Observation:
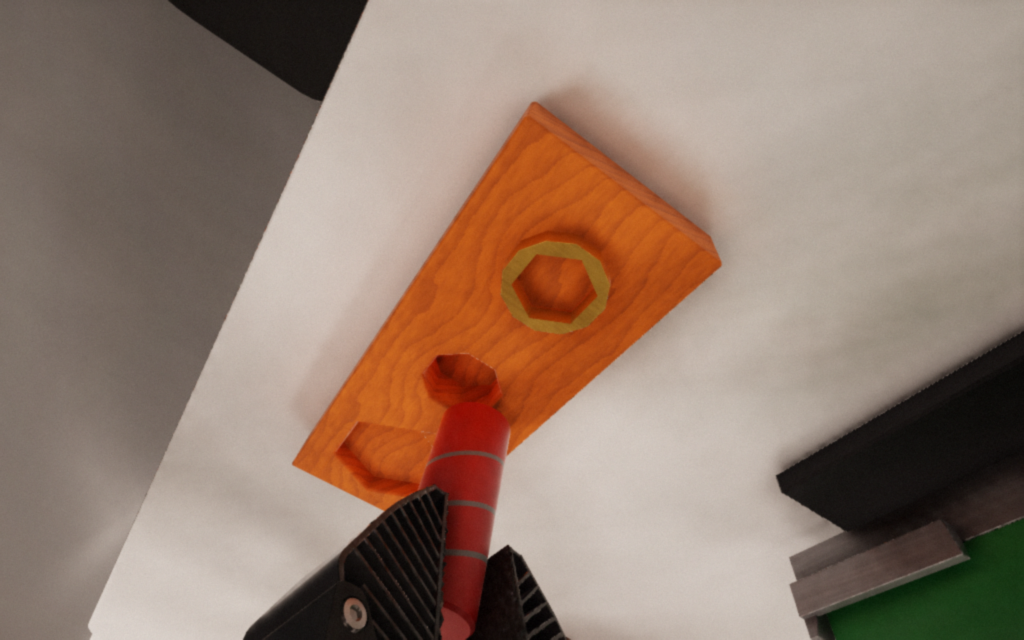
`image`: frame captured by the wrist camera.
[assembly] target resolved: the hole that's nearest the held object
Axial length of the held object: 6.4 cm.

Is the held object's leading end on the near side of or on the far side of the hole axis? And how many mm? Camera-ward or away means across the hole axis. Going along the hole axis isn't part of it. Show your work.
Leading end at [476, 425], hole at [461, 385]
Gap along the axis ≈ 8.2 mm
Pushed straight in, it lands at [480, 408]
Its miss has a component of 17.0 px to the far side
Scale that way ≈ 2.03 px/mm
Offset = 17.0 / 2.03 = 8.4 mm
So: Far side, 8.4 mm
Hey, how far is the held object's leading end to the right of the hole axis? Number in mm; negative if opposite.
8.8
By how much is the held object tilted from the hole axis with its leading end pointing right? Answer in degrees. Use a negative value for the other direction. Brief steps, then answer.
Leading end at [476, 425]
30 mm back along its center line: [456, 500]
If it were straight, that would be at [456, 500]
The difference has a component of 0.4 px right
At about 3.39 px/mm, that's 0.4 / 3.39 = 0.1 mm
Its back end leans asin(0.1 / 30) = 0° that way
So: 0
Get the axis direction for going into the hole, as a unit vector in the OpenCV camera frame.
[0.13, -0.57, 0.81]
